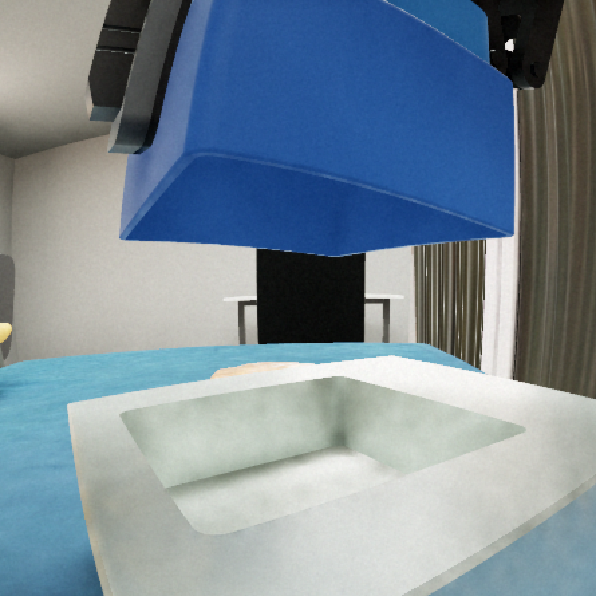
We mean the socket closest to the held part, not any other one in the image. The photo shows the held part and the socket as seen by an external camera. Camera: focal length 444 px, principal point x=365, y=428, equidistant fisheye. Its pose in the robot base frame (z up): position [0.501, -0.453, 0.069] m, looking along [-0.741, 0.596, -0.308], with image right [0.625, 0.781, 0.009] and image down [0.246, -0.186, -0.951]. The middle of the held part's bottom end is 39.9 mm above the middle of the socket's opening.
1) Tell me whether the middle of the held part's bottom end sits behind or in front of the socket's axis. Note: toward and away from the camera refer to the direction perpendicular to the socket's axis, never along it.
behind

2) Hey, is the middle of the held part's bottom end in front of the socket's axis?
no

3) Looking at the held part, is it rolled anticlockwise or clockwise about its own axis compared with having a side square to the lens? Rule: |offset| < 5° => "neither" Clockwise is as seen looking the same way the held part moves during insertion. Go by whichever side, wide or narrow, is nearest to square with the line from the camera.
anticlockwise

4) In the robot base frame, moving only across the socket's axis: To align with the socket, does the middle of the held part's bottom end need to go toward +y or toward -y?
-y

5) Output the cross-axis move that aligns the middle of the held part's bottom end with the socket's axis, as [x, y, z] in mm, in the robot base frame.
[6.1, -2.5, 0.0]

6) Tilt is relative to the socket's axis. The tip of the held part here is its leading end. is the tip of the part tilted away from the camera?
no

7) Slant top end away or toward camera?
toward

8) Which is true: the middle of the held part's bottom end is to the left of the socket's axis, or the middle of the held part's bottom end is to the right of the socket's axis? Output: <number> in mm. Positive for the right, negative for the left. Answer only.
-0.8

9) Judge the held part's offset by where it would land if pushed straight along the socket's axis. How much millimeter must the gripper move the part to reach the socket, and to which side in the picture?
0.8 mm to the right

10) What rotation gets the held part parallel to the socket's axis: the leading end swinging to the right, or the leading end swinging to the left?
right

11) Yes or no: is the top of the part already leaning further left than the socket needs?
no

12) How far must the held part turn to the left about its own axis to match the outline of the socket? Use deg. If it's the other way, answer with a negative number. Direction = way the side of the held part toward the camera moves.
0

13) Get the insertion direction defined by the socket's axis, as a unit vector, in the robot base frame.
[0.00, 0.00, -1.00]

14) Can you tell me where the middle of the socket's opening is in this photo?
x=302, y=419

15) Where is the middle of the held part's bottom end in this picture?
x=296, y=226

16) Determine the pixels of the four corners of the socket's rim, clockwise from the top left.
x=117, y=412, x=340, y=375, x=533, y=429, x=202, y=541

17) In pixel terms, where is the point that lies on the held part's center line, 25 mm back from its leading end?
x=304, y=119

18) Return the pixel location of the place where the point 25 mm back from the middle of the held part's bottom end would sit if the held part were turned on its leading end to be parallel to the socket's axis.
x=298, y=116

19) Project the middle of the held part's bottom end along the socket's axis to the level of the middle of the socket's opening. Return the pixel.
x=298, y=410

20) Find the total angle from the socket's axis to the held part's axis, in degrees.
5

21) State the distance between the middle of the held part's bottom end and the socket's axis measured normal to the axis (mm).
6.6
